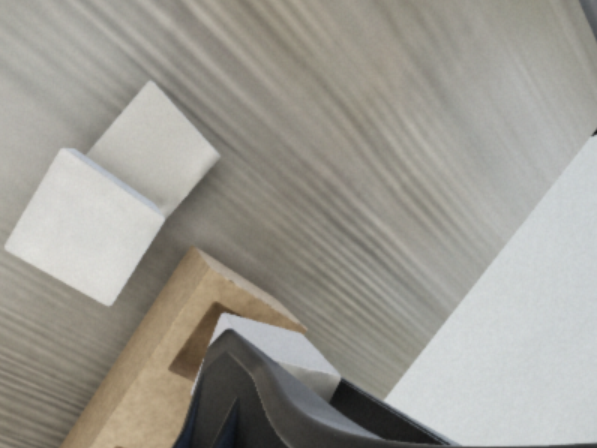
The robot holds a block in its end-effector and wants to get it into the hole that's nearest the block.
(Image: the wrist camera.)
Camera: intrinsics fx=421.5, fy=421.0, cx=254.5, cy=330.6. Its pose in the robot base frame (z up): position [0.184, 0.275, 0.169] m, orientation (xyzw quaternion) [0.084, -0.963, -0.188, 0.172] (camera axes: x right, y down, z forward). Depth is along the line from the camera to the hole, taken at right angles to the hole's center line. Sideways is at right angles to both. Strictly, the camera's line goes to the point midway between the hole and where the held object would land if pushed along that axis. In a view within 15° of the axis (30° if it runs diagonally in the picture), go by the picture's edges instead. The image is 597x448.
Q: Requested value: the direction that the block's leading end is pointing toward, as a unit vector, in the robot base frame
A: [-0.02, -0.01, -1.00]
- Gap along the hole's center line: 17.9 mm
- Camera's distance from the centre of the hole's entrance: 15.4 cm
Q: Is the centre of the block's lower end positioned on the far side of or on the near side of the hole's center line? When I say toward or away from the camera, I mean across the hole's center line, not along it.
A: Near side
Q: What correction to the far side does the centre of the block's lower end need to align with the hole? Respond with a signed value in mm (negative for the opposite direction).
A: +2.8
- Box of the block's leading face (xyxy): [189, 310, 303, 409]
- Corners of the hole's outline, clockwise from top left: (214, 299), (279, 337), (233, 400), (166, 369)
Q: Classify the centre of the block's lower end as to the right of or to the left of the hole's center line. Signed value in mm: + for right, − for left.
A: +4.9
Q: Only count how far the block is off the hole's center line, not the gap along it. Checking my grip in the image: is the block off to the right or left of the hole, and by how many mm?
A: Right, 4.9 mm
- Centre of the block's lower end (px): (247, 363)
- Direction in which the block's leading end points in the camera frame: [-0.28, -0.39, 0.87]
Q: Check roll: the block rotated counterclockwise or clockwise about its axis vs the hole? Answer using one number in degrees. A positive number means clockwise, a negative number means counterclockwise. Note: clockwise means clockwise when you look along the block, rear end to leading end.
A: -14
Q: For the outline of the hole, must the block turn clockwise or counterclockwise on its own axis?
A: Clockwise
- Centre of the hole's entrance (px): (224, 353)
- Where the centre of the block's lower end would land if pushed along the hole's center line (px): (233, 340)
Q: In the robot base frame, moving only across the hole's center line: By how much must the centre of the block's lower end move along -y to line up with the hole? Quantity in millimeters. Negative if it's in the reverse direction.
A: -5.3
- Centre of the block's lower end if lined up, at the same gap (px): (237, 377)
